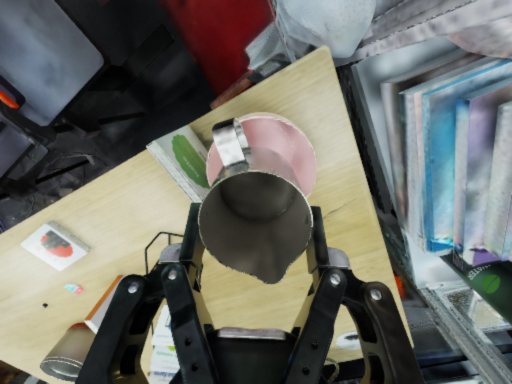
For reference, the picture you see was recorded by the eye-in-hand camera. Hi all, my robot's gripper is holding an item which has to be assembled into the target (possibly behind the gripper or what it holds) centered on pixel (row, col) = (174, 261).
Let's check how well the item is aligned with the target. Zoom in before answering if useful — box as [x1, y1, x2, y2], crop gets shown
[120, 40, 400, 320]
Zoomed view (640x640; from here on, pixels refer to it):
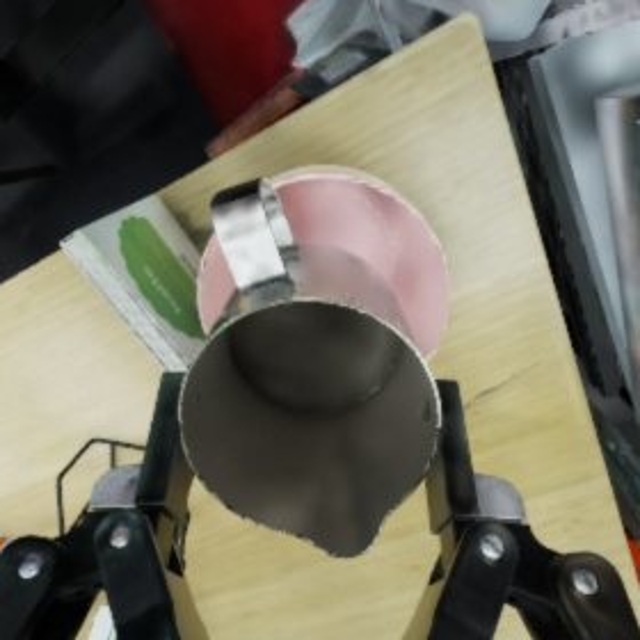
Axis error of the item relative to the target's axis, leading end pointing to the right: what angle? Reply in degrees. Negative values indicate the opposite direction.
-0.4
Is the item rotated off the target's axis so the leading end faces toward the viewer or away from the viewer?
away
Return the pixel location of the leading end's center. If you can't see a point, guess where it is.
(313,334)
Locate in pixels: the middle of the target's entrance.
(323,307)
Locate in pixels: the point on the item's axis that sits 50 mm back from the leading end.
(311,378)
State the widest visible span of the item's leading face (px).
178 px
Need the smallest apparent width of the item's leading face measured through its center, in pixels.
170 px
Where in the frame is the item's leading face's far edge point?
(310,415)
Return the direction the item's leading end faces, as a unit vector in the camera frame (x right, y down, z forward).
[0.02, -0.32, 0.95]
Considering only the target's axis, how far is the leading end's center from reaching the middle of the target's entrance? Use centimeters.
Can't tell exactly from this far: roughly 2.5 to 4.9 cm. A closer look would help.
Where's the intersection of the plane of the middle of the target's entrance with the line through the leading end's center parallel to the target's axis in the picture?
(315,306)
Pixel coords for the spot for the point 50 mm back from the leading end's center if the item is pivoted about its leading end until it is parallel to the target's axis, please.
(309,399)
